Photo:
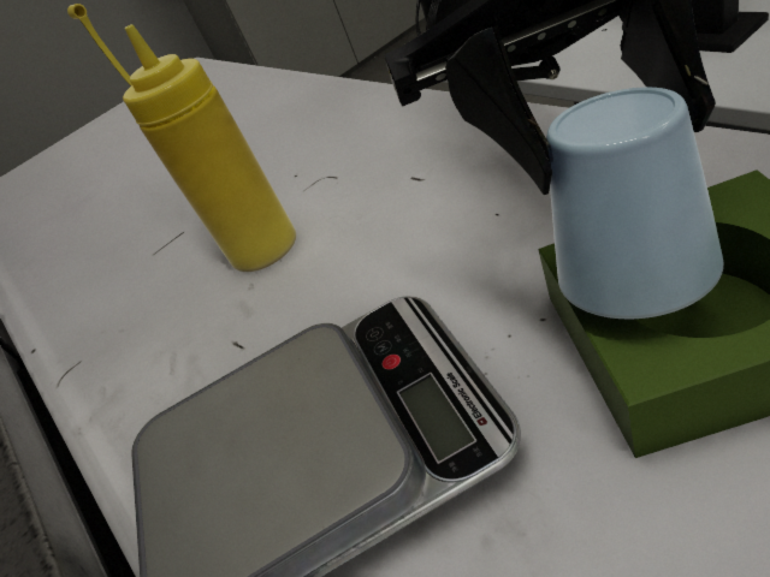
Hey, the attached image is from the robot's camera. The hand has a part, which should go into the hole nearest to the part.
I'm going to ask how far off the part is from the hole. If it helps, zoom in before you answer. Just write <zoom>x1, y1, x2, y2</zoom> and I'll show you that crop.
<zoom>300, 0, 760, 460</zoom>
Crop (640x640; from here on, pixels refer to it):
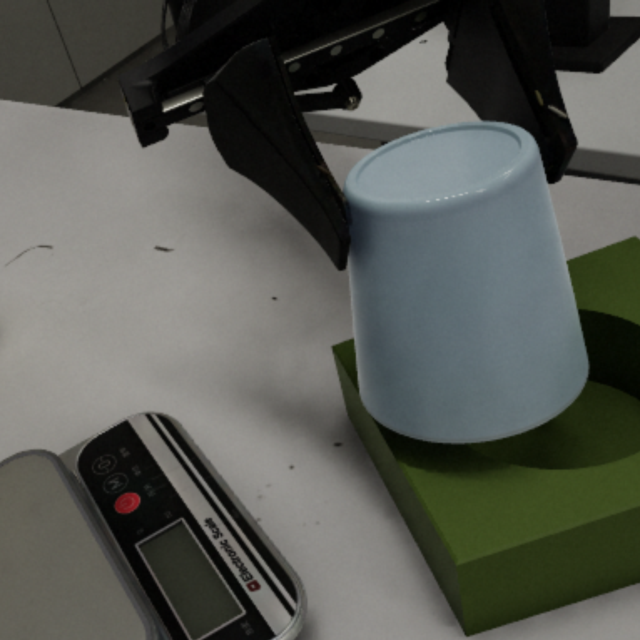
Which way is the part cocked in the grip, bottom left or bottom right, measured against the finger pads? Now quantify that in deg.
1° right
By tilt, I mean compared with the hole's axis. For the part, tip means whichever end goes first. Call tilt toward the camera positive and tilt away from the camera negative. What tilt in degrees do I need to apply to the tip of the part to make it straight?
-6°
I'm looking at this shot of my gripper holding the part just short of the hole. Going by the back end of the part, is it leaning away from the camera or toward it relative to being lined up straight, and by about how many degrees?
Away from the camera, 6°
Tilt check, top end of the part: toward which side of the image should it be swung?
Right
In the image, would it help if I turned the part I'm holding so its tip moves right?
No
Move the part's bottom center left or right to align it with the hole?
right
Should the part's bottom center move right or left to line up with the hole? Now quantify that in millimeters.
26.5 mm right
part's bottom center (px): (467, 373)
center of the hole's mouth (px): (551, 382)
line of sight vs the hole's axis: 46°
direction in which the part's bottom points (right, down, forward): [0.34, 0.77, 0.53]
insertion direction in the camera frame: [0.34, 0.70, 0.63]
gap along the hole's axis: 12.7 mm
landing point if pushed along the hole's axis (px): (470, 398)
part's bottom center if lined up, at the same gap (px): (550, 355)
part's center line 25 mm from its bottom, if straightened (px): (462, 319)
